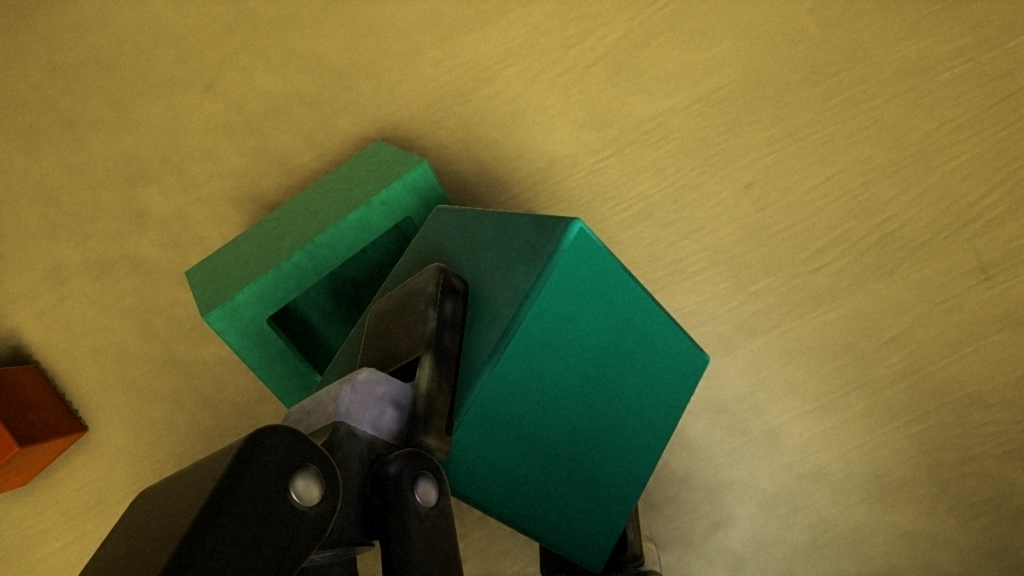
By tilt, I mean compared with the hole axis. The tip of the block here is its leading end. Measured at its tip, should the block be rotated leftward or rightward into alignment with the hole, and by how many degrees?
Rightward, 6°
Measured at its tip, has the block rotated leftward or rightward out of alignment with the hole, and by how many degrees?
Leftward, 6°
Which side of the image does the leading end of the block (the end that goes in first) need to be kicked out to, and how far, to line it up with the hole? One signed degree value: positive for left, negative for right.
-6°
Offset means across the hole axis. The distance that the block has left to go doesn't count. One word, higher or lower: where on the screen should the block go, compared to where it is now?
lower
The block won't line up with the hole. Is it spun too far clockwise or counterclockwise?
It's spun 16° too far counterclockwise.
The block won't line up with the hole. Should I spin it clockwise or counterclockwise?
Spin it 16° clockwise.
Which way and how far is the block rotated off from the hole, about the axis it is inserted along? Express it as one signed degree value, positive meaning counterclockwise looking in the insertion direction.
+16°
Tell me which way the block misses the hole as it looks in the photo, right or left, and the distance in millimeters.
Left, 1 millimeter
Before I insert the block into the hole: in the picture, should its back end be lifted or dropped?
Dropped
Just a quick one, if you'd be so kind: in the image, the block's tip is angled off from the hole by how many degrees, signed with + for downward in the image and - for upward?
+9°
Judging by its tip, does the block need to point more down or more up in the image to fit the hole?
up
